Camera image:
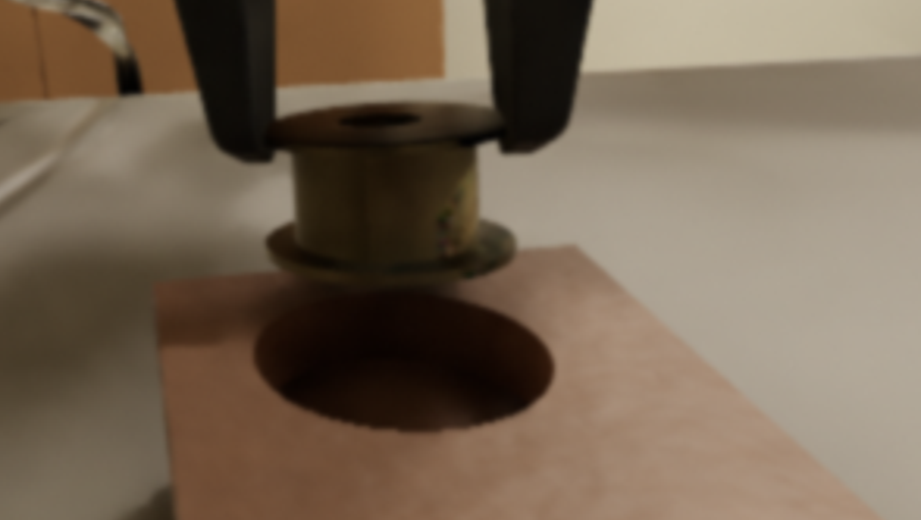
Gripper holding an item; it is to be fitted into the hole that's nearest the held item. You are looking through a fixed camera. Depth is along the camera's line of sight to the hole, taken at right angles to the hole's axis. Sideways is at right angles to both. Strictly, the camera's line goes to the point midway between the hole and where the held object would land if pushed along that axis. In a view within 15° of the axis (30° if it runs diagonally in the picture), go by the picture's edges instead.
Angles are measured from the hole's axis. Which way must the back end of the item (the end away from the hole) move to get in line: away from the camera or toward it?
Toward it
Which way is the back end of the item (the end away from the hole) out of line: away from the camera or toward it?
Away from the camera
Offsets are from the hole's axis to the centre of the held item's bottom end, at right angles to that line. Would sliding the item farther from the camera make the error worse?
Yes
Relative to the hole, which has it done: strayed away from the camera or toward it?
away
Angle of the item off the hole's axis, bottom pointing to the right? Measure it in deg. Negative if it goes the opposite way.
0
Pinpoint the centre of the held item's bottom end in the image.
(385, 249)
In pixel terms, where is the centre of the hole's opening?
(395, 353)
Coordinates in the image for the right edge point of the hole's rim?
(553, 359)
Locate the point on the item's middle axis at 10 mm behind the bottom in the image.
(380, 139)
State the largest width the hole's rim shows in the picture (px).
301 px
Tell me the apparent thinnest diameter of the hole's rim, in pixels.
138 px
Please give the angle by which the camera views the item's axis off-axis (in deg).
73°
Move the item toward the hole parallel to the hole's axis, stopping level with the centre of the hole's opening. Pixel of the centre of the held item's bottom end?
(387, 302)
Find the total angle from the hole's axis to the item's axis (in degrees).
7°
